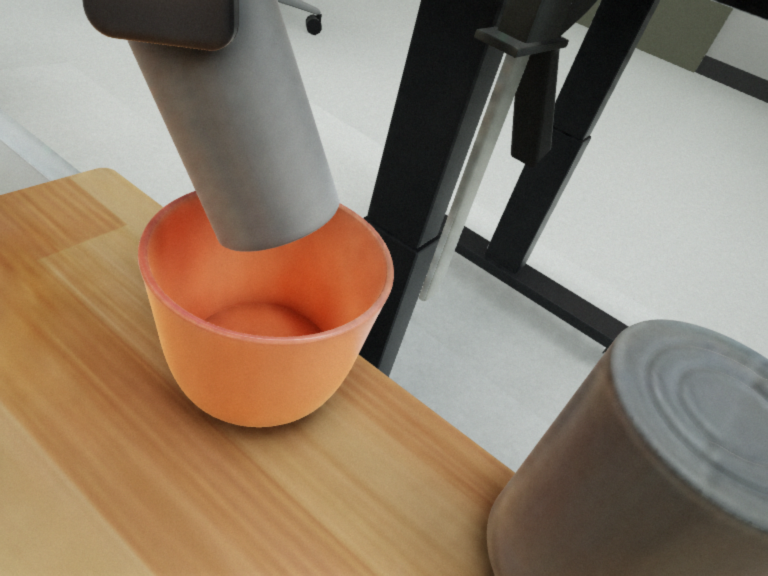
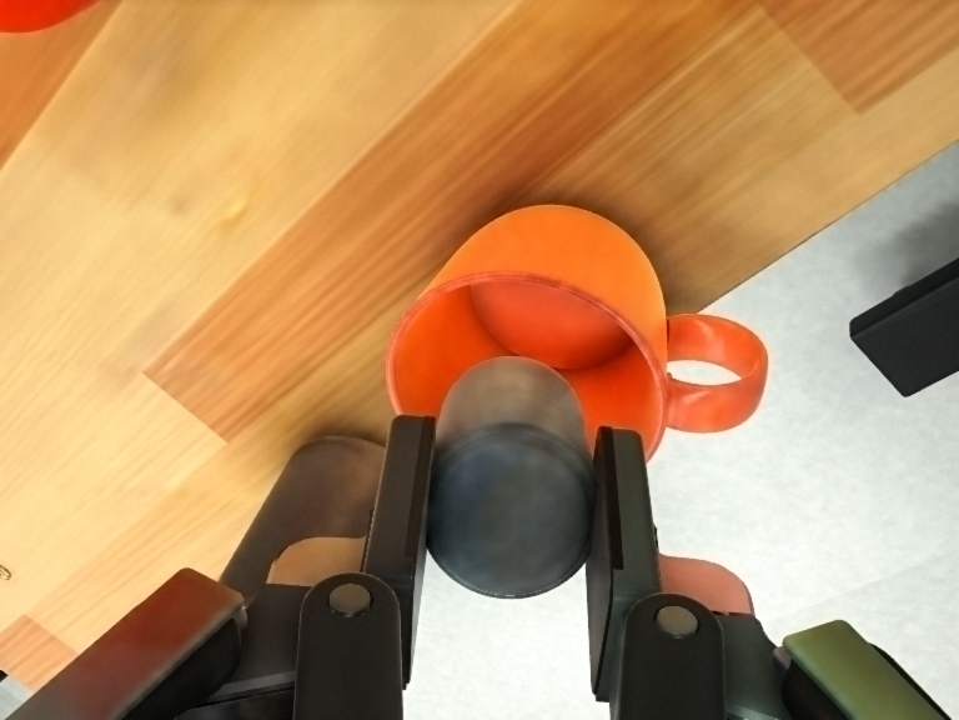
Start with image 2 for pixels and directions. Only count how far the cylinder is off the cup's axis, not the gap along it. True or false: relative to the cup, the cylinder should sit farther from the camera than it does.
False
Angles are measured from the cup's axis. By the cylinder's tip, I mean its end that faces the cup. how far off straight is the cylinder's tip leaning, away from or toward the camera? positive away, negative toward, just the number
+27.4°
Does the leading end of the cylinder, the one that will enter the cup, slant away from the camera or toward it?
away
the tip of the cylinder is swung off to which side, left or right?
left
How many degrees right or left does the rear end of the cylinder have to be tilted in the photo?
4.7° left.
